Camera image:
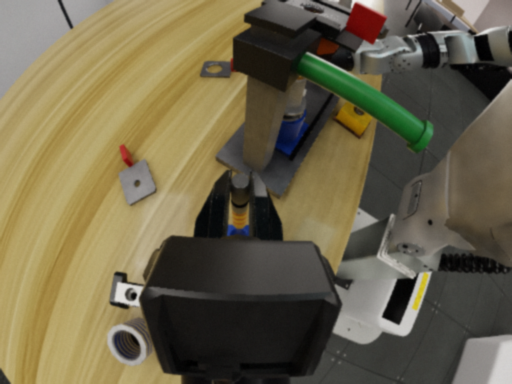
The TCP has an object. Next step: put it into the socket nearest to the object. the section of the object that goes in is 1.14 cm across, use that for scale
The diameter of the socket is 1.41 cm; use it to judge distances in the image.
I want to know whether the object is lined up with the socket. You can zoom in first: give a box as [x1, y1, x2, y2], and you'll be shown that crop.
[180, 180, 280, 280]
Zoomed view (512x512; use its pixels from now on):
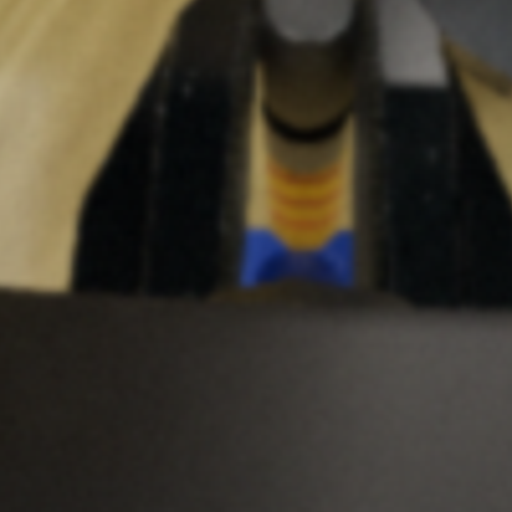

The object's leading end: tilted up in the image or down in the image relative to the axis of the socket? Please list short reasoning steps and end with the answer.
Leading end at [304, 217]
50 mm back along its center line: [307, 70]
If it were straight, that would be at [305, 128]
The difference has a component of 59.9 px up in the image
At about 7.65 px/mm, that's 59.9 / 7.65 = 7.8 mm
Its rear end leans asin(7.8 / 50) = 9° that way, so its leading end points down in the image
Answer: down

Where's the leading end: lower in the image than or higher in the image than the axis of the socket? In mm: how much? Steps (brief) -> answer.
Leading end at [304, 217], socket at [297, 289]
Gap along the axis ≈ 22.7 mm
Pushed straight in, it lands at [303, 244]
Its miss has a component of 45.0 px up in the image
Scale that way ≈ 5.34 px/mm
Offset = 45.0 / 5.34 = 8.4 mm
Answer: 8.4 mm higher
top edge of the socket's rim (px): [298, 248]
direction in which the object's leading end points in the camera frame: [-0.07, 0.49, 0.87]
